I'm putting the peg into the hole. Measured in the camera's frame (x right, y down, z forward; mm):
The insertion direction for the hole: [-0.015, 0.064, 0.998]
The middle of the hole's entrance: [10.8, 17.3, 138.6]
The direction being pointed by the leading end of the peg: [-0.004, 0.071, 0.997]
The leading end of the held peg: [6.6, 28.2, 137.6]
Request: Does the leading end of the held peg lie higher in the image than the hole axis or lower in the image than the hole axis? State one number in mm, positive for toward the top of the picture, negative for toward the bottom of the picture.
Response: -11

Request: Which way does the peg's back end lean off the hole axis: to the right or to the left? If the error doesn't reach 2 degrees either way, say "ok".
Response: ok

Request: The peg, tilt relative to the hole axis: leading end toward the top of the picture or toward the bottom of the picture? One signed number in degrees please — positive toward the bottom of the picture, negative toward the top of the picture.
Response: 0

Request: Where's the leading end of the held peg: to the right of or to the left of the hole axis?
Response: left
